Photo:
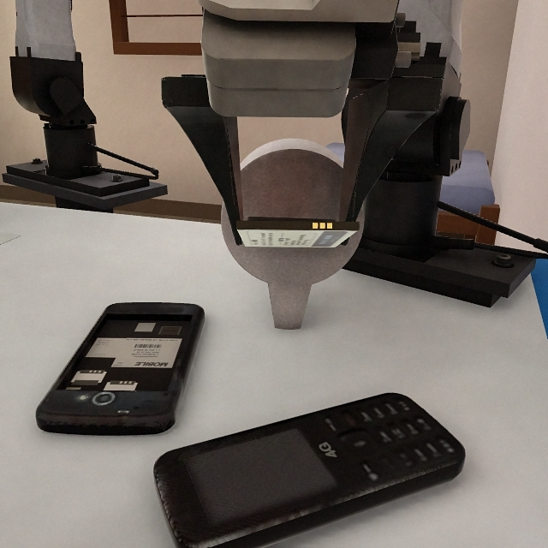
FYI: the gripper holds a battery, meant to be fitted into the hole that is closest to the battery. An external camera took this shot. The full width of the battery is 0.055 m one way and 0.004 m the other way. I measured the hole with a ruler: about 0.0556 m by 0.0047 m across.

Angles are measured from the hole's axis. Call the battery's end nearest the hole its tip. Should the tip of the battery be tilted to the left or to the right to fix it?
The tip should be tilted to the right.
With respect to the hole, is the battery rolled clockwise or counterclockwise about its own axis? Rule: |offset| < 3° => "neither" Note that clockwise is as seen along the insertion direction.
neither
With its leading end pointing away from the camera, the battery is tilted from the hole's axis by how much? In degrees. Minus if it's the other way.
24
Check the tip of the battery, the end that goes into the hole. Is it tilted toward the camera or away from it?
Away from it
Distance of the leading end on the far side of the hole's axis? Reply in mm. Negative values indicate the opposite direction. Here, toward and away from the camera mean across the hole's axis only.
10.4
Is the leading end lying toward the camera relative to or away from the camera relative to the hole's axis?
Away
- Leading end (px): [290, 243]
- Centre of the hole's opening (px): [292, 221]
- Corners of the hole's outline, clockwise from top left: [247, 216], [337, 219], [337, 226], [247, 223]
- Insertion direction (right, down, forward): [0.02, -0.38, 0.93]
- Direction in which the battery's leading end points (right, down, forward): [-0.01, 0.04, 1.00]
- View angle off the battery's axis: 6°
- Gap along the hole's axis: 11.3 mm
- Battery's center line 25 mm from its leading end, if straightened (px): [290, 258]
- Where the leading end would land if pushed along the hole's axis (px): [290, 237]
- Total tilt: 24°
